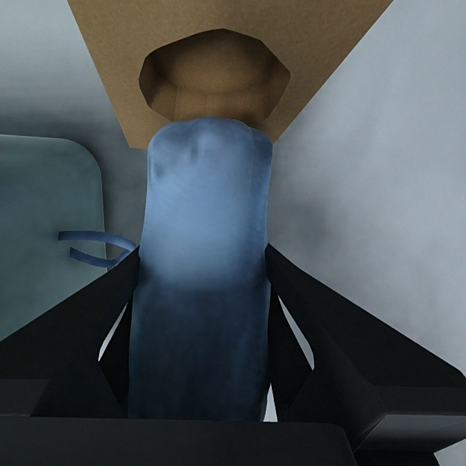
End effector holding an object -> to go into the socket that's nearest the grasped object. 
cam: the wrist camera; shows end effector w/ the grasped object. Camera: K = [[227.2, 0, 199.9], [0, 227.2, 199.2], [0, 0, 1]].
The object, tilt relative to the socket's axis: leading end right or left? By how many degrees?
left, 1°
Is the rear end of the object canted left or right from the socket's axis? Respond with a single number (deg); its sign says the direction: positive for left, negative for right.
-1
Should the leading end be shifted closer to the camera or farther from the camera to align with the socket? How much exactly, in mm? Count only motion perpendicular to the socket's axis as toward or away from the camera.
closer, 17.2 mm
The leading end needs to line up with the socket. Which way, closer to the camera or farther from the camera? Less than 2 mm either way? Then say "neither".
closer
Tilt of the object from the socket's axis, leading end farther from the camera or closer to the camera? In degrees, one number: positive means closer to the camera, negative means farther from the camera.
10
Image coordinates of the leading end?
(210, 131)
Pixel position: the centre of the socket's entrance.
(212, 94)
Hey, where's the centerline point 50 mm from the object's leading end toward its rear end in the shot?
(205, 240)
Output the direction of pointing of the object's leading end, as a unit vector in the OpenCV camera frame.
[0.04, -1.00, 0.08]
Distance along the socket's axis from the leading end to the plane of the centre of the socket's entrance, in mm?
6.1 mm
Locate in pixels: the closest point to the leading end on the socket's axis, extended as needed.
(211, 107)
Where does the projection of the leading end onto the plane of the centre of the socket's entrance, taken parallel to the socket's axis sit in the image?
(210, 120)
